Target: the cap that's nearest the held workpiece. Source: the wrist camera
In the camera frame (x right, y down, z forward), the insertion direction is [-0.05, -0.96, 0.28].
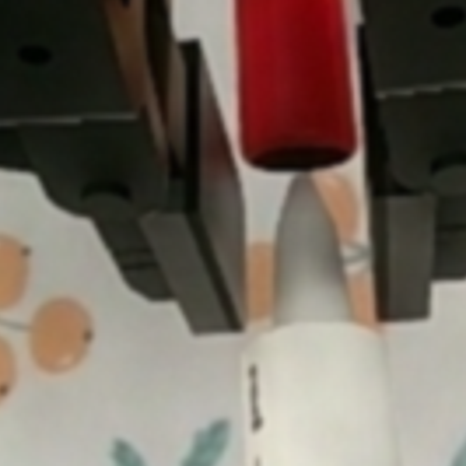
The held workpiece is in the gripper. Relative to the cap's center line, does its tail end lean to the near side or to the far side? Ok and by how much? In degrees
21° to the near side
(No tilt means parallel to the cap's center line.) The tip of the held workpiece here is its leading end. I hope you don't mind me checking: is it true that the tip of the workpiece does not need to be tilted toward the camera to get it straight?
No
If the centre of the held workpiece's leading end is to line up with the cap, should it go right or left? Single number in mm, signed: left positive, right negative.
0
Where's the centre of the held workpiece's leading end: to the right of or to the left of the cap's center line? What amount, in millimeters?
0 mm
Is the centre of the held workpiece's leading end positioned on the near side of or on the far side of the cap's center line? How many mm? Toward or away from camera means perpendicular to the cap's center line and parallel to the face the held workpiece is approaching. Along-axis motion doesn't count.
0 mm
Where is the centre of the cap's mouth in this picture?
(300, 159)
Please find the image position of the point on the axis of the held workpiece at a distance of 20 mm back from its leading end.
(312, 310)
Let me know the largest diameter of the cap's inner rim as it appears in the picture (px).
100
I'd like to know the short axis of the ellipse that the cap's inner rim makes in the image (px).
26
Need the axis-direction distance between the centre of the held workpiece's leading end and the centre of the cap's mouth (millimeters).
3
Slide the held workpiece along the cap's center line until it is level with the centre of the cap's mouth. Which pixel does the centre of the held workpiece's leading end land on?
(300, 158)
